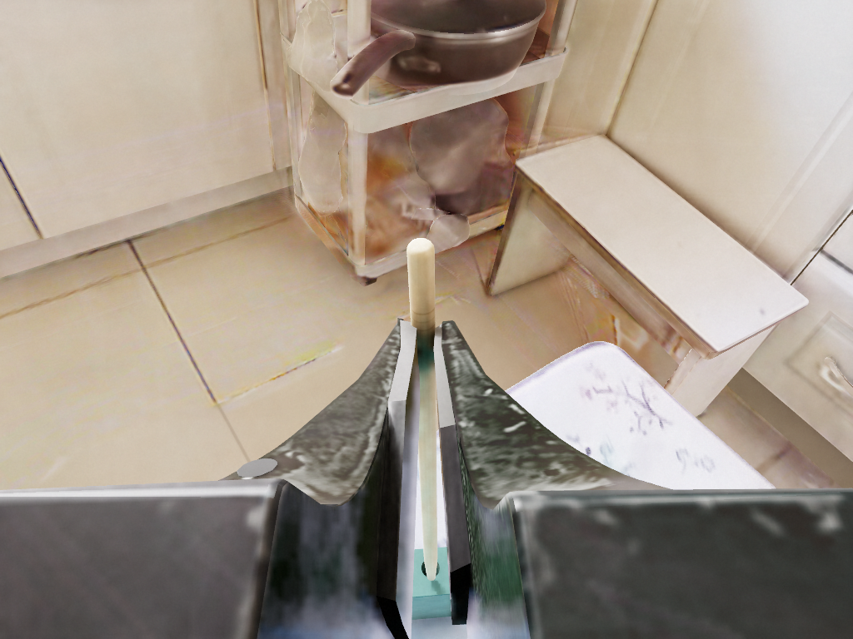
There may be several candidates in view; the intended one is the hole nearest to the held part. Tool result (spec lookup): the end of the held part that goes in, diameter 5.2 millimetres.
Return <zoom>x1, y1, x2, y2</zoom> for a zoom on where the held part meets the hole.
<zoom>360, 510, 460, 610</zoom>
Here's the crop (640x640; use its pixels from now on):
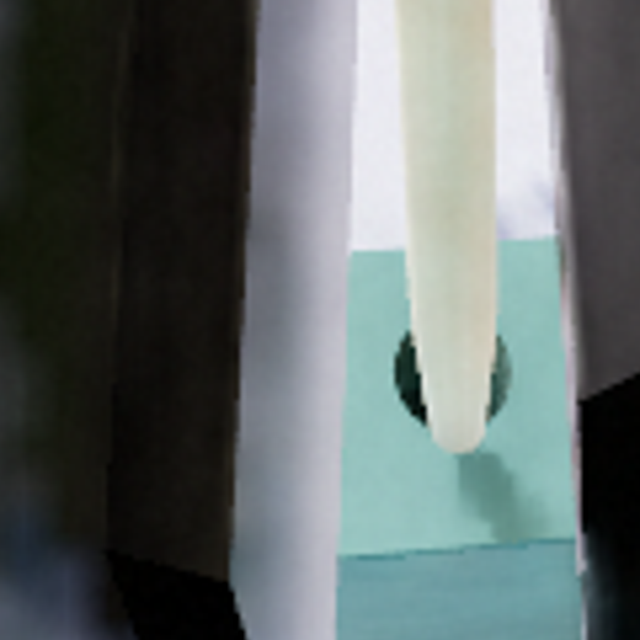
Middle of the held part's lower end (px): [458, 430]
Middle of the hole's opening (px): [452, 371]
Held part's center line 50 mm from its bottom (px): [448, 131]
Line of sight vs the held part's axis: 19°
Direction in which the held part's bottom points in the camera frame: [0.02, 0.67, 0.74]
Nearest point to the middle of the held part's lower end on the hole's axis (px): [455, 362]
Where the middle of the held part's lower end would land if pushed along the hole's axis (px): [455, 440]
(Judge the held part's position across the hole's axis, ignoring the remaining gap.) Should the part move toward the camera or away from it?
away
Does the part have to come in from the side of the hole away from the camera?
No
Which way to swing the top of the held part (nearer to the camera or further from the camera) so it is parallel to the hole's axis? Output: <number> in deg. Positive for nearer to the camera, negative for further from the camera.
0
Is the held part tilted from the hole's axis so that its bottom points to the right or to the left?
Right
